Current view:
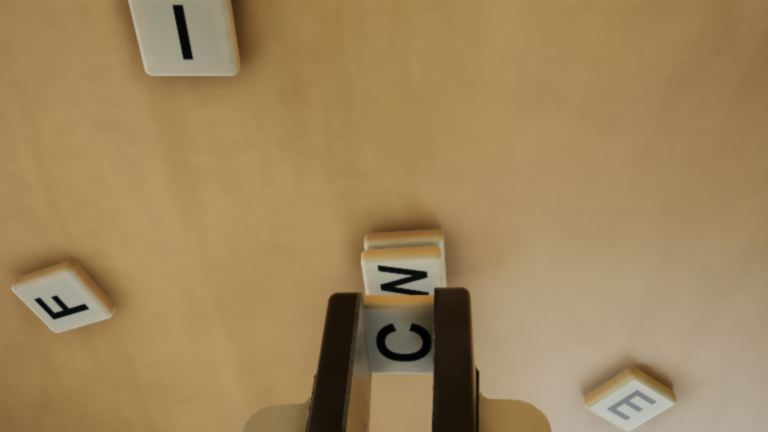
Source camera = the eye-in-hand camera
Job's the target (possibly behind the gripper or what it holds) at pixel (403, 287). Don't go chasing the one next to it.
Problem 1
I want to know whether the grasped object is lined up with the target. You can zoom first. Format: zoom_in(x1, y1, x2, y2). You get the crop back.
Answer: zoom_in(260, 160, 500, 400)
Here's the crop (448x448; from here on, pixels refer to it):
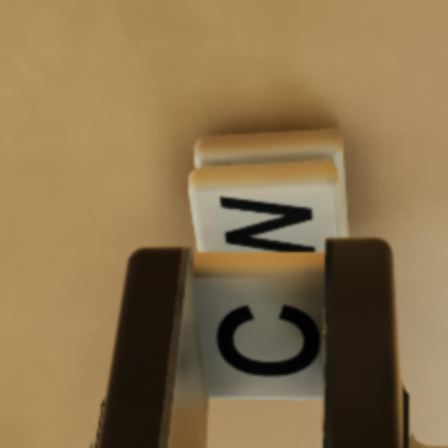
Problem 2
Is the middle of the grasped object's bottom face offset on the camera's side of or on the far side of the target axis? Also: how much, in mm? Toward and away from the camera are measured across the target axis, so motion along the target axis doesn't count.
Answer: 4.6 mm to the camera's side
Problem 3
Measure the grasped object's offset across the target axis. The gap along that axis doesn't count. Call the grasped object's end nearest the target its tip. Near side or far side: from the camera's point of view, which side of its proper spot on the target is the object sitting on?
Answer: Near side
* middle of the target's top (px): (268, 237)
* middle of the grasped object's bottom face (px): (269, 315)
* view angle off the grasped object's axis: 37°
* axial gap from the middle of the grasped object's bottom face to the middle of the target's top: 17.5 mm
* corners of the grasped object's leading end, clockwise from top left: (183, 247), (351, 248), (351, 381), (192, 379)
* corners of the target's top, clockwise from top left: (186, 186), (338, 178), (345, 285), (202, 292)
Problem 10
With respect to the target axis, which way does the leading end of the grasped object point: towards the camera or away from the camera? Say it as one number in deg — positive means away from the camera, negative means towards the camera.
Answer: +11
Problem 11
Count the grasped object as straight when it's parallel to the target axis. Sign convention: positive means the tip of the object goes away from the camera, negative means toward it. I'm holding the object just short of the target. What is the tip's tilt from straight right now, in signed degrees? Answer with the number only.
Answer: 11
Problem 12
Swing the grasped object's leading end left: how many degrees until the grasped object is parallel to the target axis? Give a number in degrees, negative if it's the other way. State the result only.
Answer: +2
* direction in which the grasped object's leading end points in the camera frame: [0.07, -0.47, 0.88]
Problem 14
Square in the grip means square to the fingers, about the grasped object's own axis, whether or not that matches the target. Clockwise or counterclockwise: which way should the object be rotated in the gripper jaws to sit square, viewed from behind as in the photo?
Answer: Counterclockwise
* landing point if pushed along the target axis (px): (270, 211)
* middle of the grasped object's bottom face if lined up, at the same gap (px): (267, 342)
